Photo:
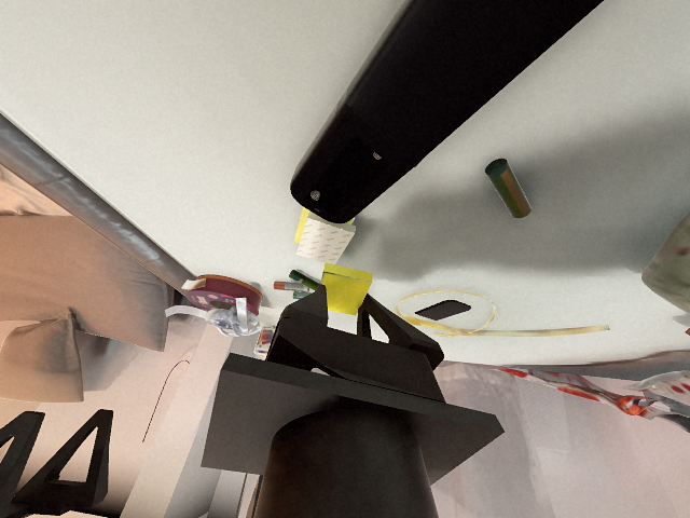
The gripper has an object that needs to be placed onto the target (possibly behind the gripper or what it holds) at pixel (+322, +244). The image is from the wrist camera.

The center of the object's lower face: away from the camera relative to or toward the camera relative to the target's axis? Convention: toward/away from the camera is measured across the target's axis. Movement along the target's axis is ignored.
away
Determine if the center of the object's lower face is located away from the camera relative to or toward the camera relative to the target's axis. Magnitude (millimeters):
16.3 mm away
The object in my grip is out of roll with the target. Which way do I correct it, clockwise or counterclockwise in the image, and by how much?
Clockwise, by 9°.
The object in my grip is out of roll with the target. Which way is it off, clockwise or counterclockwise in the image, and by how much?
Counterclockwise, by 9°.
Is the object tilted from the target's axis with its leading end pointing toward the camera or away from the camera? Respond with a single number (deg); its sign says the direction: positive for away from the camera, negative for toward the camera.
11
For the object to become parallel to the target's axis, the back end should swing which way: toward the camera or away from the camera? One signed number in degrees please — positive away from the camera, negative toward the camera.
11
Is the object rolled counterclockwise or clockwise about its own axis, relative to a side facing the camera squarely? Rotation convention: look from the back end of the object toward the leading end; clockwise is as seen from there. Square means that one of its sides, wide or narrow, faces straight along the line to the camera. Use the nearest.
clockwise
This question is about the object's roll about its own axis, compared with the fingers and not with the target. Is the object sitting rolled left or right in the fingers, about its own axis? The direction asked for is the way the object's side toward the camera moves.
left
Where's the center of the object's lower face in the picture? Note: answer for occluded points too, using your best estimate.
(342, 287)
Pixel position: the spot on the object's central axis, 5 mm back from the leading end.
(341, 292)
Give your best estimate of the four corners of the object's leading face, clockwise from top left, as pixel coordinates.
(325, 262), (372, 272), (356, 307), (317, 299)
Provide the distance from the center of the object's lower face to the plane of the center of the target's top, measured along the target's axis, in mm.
26.7
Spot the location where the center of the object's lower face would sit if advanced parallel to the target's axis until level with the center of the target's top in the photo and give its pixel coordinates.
(345, 260)
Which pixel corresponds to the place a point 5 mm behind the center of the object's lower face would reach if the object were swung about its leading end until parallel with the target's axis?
(341, 293)
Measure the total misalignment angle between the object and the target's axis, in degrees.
11
